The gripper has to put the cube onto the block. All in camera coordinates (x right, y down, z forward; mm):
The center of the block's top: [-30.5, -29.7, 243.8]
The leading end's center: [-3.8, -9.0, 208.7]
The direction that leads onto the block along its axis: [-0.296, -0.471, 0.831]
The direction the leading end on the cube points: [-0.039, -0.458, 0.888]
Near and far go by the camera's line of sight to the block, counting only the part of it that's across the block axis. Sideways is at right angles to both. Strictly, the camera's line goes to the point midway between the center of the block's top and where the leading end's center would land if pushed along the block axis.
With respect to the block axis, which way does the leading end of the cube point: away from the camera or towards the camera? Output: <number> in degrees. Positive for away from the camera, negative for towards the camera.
+9
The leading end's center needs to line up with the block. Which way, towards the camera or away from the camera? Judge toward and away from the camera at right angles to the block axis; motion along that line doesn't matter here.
Towards
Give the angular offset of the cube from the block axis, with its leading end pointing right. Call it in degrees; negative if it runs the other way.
+13
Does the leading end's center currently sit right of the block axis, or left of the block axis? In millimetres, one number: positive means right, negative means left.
+12
